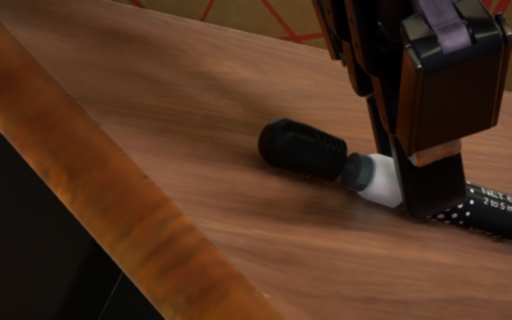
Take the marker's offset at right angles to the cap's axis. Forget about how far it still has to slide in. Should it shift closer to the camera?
Yes
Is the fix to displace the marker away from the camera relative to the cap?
No
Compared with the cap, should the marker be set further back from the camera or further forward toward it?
Further forward
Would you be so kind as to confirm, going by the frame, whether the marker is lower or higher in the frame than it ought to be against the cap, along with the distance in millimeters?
Lower, 2 mm
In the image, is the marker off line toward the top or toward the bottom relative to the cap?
Toward the bottom
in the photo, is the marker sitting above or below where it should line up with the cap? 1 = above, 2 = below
2
